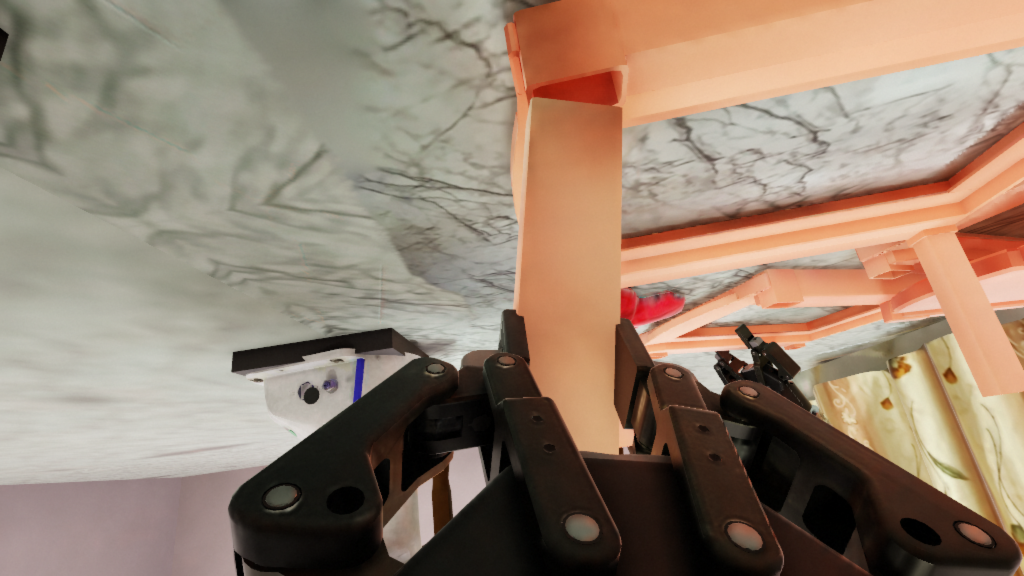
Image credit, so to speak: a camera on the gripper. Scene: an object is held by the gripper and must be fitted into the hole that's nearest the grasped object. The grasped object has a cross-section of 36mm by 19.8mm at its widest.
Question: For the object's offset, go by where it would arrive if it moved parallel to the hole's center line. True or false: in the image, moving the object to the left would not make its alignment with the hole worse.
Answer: False
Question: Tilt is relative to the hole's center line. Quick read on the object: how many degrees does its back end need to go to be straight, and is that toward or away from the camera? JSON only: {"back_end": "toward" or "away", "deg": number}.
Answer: {"back_end": "toward", "deg": 2.7}
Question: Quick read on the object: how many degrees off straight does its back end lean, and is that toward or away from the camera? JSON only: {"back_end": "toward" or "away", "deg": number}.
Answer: {"back_end": "away", "deg": 2.7}
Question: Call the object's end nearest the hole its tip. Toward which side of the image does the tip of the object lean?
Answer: Right
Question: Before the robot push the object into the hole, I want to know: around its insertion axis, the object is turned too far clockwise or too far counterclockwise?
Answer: Too far clockwise
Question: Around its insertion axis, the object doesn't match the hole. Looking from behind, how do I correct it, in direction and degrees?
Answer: Counter-clockwise by 13.7°
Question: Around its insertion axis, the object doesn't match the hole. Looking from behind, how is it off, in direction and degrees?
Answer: Clockwise by 13.7°
